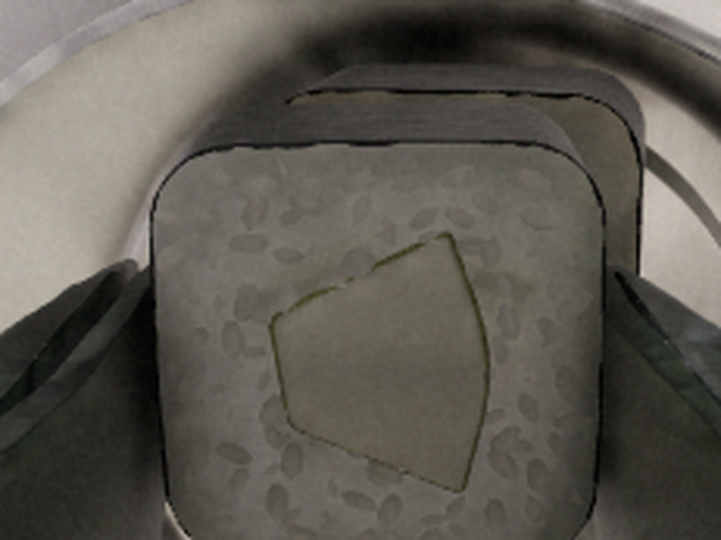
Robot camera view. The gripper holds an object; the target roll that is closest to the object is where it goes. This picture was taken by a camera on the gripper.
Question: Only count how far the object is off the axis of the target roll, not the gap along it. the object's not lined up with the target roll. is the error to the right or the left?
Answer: to the left
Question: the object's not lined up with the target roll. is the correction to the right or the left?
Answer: to the right
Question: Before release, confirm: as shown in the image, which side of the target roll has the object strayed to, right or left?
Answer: Left
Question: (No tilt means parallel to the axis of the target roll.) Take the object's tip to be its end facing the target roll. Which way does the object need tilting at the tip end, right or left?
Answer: Right
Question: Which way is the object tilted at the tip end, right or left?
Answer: Left
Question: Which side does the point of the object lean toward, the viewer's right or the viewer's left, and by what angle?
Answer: The viewer's left, 10°
